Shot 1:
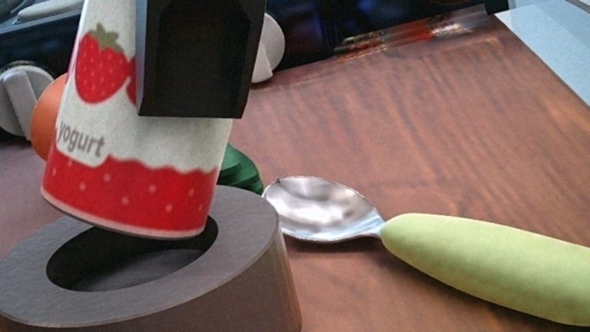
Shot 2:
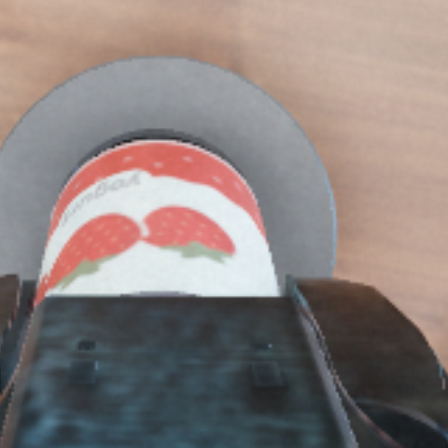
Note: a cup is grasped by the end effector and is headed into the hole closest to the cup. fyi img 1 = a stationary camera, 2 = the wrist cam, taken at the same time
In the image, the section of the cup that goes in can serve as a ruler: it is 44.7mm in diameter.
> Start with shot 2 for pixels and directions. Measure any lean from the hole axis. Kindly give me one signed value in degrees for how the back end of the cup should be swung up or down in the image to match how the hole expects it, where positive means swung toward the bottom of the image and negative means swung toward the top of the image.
-29°
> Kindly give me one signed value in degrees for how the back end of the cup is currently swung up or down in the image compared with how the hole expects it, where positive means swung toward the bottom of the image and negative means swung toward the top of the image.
+29°
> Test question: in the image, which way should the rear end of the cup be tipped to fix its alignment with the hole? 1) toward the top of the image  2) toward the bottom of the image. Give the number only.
1
